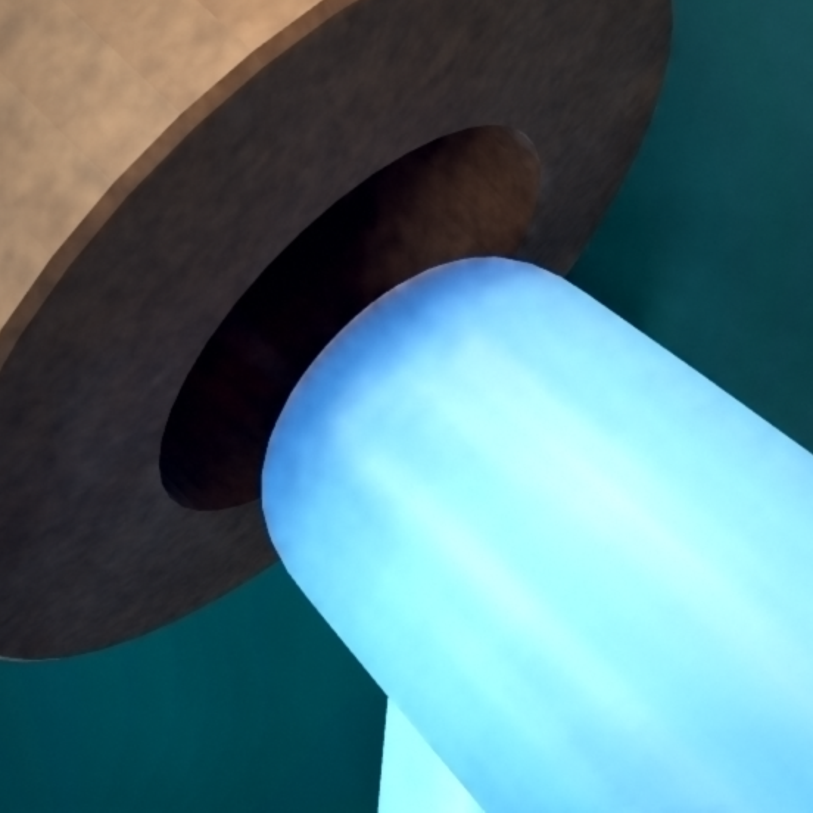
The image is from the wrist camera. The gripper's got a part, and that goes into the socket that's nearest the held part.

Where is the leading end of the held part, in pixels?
(354, 354)
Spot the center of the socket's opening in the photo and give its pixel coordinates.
(366, 328)
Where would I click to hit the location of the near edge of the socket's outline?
(286, 246)
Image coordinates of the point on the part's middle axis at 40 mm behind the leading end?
(735, 707)
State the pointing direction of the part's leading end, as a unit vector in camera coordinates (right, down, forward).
[-0.73, -0.65, 0.19]
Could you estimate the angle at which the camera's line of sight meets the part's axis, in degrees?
71°
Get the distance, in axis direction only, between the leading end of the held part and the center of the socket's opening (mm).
1.9 mm
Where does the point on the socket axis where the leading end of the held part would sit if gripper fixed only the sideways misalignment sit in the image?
(382, 343)
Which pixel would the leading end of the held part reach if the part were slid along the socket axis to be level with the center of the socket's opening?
(338, 339)
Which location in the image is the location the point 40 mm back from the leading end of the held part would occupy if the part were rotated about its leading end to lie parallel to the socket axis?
(729, 716)
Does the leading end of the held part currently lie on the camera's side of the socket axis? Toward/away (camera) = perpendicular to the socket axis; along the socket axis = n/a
yes
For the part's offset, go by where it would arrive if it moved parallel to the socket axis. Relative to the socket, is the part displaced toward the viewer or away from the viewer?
Toward the viewer
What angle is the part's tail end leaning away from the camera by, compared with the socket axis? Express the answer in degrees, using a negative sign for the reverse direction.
1
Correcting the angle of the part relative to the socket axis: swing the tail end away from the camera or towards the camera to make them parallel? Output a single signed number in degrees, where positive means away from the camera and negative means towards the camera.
-1
